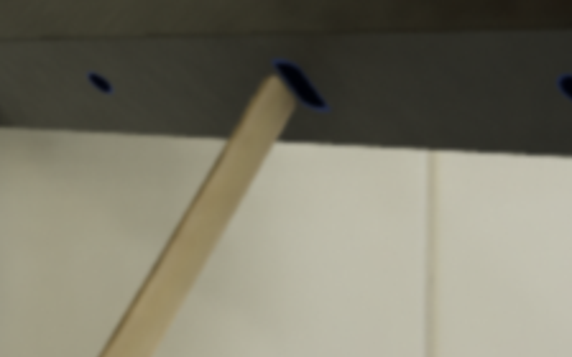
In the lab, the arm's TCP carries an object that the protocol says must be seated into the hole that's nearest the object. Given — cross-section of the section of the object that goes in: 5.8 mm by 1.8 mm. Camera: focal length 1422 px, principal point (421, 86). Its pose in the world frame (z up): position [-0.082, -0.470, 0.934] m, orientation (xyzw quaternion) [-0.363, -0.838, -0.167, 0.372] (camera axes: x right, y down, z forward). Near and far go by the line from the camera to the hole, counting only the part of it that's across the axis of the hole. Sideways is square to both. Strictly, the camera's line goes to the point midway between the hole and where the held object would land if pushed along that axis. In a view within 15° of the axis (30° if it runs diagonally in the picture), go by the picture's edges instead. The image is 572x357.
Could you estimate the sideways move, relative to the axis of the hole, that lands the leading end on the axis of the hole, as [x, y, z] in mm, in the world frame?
[0.0, 2.2, -0.4]
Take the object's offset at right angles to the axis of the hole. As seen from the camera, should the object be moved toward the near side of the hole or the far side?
far
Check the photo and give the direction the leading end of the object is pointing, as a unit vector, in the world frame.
[-0.99, 0.02, -0.10]
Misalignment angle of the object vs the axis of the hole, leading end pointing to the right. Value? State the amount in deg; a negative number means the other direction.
-3
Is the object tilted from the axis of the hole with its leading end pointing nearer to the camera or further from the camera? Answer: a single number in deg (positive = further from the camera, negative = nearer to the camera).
+5
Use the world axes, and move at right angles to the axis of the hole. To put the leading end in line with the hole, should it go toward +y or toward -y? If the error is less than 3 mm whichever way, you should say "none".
none
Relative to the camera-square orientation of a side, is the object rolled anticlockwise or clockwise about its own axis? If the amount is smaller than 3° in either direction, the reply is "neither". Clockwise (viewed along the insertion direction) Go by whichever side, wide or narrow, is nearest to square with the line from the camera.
clockwise
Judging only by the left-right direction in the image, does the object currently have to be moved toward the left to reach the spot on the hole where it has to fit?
No
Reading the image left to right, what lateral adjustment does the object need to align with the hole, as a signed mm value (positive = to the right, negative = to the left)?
+1.6 mm
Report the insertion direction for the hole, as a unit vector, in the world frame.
[-1.00, 0.02, 0.00]
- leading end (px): (282, 88)
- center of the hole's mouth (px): (300, 85)
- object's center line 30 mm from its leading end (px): (156, 289)
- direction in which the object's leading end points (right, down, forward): [0.39, -0.71, 0.58]
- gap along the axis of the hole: 2.6 mm
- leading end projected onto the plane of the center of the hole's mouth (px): (293, 72)
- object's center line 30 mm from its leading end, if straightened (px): (137, 288)
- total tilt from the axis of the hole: 6°
